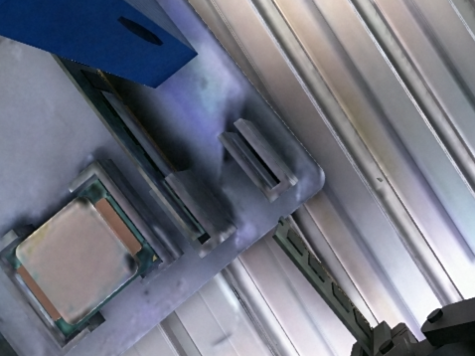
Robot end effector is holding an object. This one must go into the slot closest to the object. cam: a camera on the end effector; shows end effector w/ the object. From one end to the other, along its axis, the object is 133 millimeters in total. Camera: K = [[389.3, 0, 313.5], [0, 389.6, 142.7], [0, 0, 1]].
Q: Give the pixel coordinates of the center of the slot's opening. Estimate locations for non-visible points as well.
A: [142, 32]
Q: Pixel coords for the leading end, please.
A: [277, 225]
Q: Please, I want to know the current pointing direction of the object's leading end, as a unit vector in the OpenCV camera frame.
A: [-0.63, -0.78, -0.03]
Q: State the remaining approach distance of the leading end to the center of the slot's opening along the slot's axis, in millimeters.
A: 82.5 mm
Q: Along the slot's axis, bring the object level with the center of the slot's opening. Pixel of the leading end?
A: [149, 60]
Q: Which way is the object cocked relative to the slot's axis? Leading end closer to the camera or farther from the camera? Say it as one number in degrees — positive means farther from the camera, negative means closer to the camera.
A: -3
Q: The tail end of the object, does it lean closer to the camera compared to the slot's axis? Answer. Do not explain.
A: No
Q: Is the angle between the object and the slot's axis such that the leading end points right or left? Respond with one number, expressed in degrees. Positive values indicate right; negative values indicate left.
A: -1
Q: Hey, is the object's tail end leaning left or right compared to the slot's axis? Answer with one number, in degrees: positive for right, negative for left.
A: +1
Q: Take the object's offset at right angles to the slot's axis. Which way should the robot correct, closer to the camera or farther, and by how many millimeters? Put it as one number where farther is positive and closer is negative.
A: -20.5 mm
